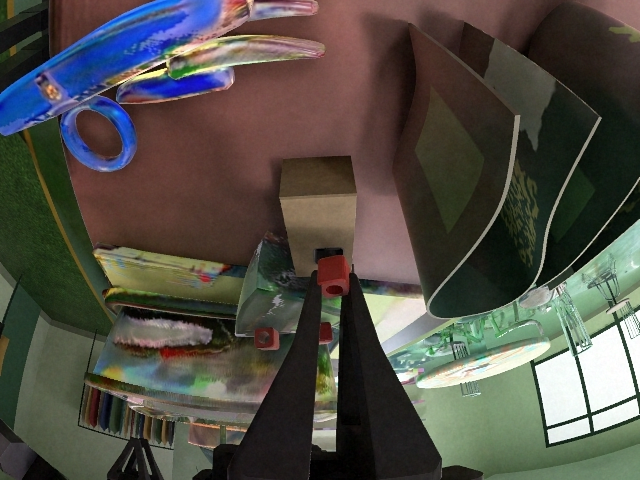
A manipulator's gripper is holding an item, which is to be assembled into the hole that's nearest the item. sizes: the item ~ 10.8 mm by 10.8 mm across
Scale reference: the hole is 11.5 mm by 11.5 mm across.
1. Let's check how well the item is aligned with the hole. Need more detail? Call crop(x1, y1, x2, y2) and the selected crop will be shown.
crop(270, 210, 370, 310)
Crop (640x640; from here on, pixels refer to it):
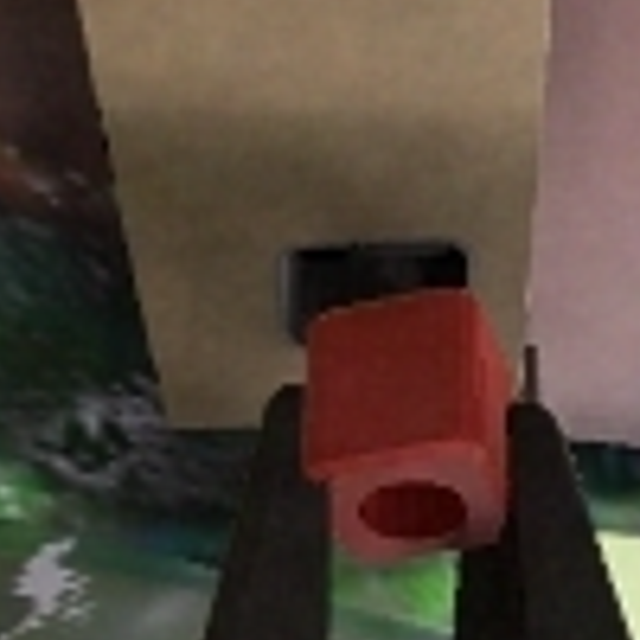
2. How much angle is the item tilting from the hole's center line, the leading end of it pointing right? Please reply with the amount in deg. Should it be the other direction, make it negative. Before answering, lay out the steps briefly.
Leading end at (410, 346)
10 mm back along its center line: (412, 482)
If it were straight, that would be at (419, 489)
The difference has a component of 6.4 px left
At about 17.22 px/mm, that's 6.4 / 17.22 = 0.4 mm
Its tail end leans asin(0.4 / 10) = 2° that way, so its leading end points right
Answer: 2
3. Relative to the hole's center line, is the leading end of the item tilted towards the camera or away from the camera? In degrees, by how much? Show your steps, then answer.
Leading end at (410, 346)
10 mm back along its center line: (412, 482)
If it were straight, that would be at (419, 489)
The difference has a component of 7.1 px towards the camera
At about 8.14 px/mm, that's 7.1 / 8.14 = 0.9 mm
Its tail end leans asin(0.9 / 10) = 5° that way, so its leading end points away from the camera
Answer: 5 degrees away
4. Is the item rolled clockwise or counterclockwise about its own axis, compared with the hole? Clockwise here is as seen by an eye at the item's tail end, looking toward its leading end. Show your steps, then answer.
Across its leading end, its midline runs from (326, 362) to (495, 329)
Matched to the hole, that would run from (322, 347) to (498, 344)
So it's rolled about 17° counterclockwise
Answer: counterclockwise
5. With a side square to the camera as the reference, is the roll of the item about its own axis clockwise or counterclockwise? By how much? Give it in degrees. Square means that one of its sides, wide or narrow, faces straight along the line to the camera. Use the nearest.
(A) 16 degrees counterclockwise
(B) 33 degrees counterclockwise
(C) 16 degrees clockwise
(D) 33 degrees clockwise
A
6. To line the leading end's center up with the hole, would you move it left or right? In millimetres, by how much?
2.0 mm left
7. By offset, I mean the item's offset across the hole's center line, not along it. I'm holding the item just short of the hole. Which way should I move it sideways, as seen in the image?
Left.
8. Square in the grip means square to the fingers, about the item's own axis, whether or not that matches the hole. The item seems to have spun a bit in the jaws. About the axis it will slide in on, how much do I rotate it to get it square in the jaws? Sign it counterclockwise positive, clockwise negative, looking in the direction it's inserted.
-25°
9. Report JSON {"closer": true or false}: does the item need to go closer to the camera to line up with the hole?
{"closer": false}
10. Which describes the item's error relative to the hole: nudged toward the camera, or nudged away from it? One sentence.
It's nudged toward the camera.
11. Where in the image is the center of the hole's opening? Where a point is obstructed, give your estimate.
(376, 298)
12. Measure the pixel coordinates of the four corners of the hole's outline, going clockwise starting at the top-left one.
(279, 249), (468, 240), (465, 342), (290, 351)
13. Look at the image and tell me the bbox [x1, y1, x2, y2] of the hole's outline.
[279, 240, 468, 351]
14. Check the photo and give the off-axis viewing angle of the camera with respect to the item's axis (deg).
52
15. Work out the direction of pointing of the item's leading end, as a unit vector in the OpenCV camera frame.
[0.02, -0.74, 0.67]
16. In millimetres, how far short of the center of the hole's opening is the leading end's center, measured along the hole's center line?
4.8 mm
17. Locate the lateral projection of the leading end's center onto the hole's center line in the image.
(379, 362)
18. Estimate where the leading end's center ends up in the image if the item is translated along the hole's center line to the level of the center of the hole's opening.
(406, 281)
